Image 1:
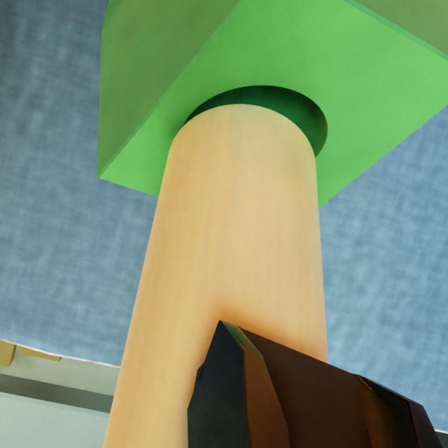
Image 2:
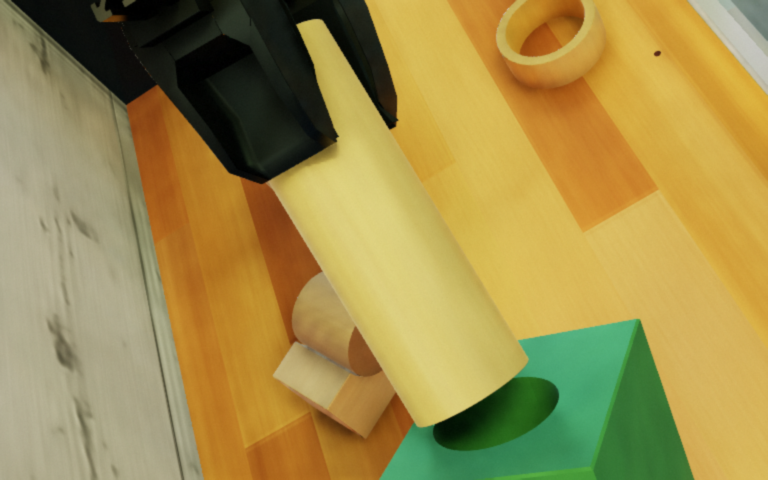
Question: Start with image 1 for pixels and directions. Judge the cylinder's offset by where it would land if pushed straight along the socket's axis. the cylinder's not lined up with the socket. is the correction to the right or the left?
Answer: to the right
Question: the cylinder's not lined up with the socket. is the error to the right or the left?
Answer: to the left
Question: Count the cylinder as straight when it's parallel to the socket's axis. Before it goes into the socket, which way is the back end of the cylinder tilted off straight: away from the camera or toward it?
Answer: The back end is tilted 17.0° toward the camera.
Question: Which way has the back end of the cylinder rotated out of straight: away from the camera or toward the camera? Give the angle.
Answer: Toward the camera, 17.0°
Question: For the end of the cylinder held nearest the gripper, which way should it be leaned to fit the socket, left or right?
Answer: right
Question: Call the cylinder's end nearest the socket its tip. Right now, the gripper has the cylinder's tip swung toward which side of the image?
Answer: Right
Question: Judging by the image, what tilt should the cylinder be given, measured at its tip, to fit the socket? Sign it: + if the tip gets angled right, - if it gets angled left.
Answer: -6.0°
